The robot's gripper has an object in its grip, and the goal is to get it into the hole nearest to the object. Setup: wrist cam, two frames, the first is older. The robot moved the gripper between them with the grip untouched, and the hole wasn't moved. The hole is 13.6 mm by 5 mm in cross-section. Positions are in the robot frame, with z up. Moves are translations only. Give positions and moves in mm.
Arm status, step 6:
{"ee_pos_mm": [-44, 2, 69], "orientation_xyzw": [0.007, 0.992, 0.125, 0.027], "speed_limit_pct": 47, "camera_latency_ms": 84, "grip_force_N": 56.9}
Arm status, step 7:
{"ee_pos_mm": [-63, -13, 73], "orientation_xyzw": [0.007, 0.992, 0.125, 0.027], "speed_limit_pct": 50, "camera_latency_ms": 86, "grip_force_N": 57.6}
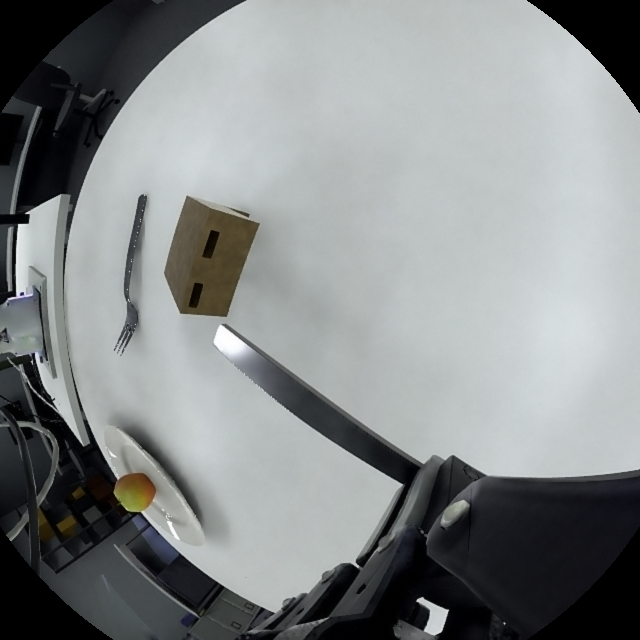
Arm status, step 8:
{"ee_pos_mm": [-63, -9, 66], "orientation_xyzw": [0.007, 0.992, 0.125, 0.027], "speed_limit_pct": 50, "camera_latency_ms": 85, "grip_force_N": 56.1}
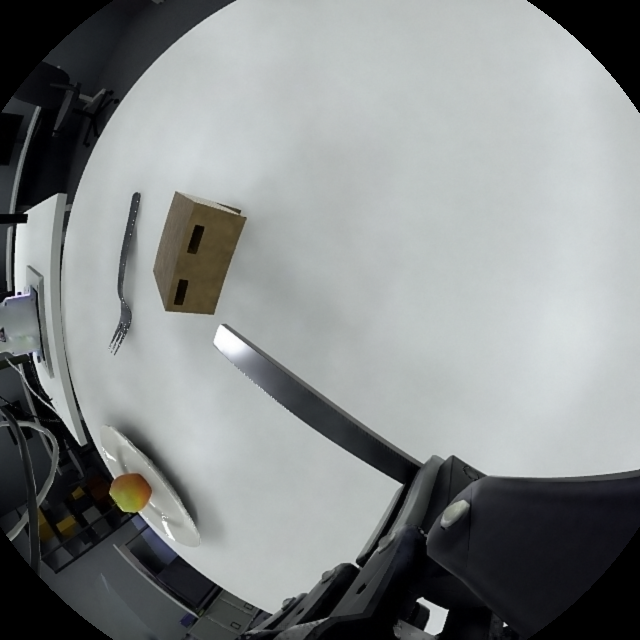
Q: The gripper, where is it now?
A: [-63, -9, 66]
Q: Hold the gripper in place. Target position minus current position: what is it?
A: [0, 0, 0]
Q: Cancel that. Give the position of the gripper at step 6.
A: [-44, 2, 69]
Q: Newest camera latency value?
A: 85 ms
